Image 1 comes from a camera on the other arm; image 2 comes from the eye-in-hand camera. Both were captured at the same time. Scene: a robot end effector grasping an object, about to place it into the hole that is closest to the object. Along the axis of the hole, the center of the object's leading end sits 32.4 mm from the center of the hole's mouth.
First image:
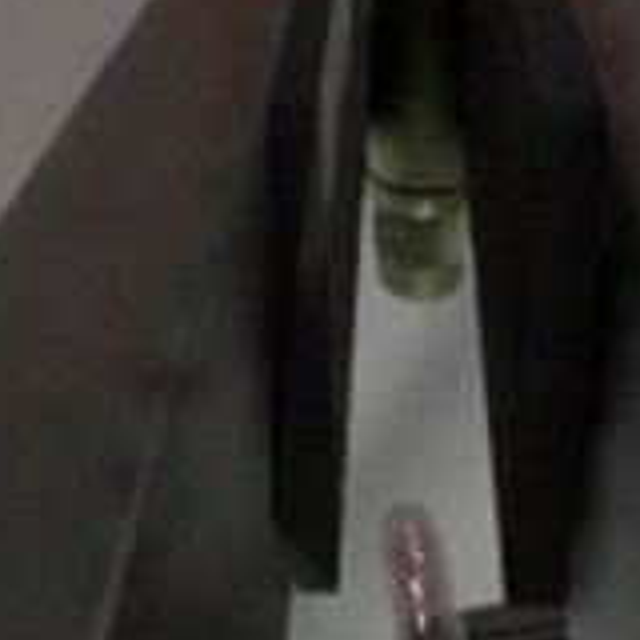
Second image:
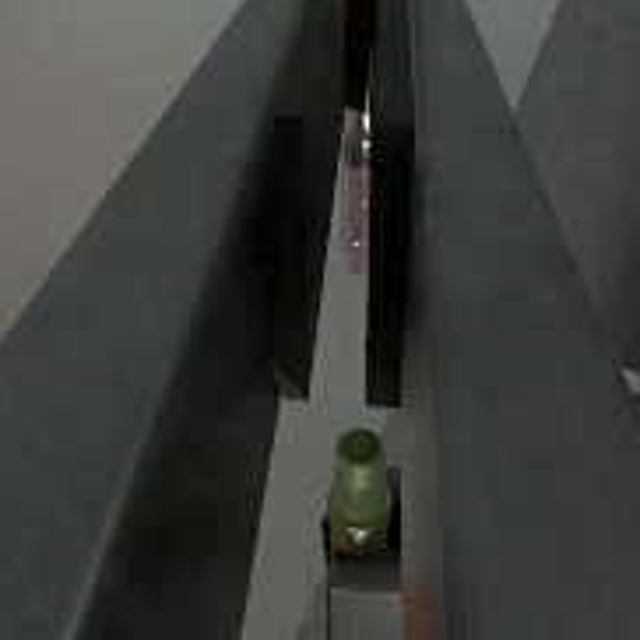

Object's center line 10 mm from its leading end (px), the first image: [419, 587]
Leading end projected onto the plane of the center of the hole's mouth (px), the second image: [360, 438]
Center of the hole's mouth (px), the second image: [359, 446]
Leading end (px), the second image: [362, 264]
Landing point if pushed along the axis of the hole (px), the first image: [404, 276]
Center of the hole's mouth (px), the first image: [421, 276]
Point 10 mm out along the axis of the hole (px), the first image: [421, 358]
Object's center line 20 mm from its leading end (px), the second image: [364, 156]
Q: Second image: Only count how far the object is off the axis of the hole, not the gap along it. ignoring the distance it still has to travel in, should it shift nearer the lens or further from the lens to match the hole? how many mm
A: nearer the lens, 1.6 mm
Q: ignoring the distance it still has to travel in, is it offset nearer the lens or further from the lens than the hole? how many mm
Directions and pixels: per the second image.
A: further from the lens, 1.6 mm
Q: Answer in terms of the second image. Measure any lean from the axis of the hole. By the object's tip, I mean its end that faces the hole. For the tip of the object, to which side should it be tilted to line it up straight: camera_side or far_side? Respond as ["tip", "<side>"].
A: ["tip", "camera_side"]
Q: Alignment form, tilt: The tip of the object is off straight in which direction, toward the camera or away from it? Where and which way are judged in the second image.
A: The tip is off straight by 9° away from the camera.
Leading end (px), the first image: [405, 522]
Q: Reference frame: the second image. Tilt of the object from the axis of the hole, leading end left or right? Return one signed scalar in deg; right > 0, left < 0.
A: -1
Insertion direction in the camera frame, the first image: [-0.02, -0.91, -0.42]
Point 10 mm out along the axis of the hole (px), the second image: [360, 393]
